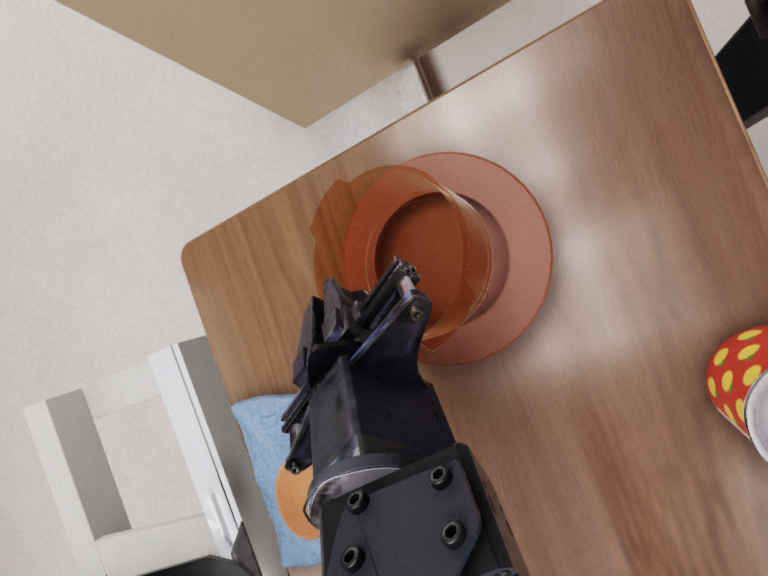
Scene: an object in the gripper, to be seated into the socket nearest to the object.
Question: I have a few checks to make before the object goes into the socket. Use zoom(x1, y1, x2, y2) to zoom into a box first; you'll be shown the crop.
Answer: zoom(320, 130, 570, 380)
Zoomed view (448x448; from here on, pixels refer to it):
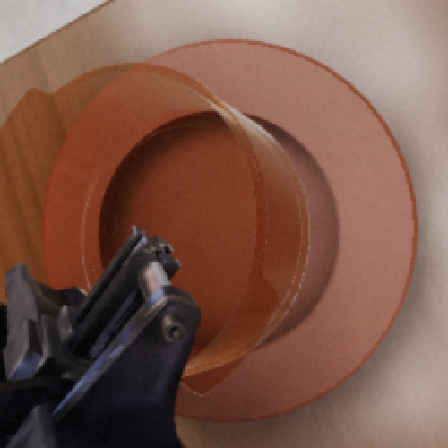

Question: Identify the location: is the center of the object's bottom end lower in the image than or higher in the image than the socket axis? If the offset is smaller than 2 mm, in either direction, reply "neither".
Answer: neither

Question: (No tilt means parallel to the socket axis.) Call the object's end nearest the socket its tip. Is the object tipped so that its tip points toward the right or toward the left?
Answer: Its tip points toward the right.

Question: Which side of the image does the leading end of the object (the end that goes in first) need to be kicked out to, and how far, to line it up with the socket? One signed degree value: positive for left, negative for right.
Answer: 13°

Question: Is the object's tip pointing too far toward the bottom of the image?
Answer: Yes

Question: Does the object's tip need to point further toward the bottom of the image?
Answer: No

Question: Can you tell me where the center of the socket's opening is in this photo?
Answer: [211, 235]

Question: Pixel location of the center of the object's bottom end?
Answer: [183, 238]

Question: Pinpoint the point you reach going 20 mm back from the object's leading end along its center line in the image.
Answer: [149, 234]

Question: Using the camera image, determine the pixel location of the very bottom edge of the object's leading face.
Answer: [177, 368]

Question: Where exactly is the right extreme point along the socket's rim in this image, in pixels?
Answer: [339, 236]

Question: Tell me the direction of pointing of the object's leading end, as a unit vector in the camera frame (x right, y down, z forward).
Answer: [0.56, 0.01, 0.83]

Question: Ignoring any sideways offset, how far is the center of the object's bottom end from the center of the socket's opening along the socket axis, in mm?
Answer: Can't tell exactly when looking along the axis: roughly 19 to 45 mm. A look from the side would settle it.

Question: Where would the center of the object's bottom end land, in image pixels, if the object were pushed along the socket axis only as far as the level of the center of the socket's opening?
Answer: [209, 235]

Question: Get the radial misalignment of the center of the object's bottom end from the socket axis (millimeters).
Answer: 1
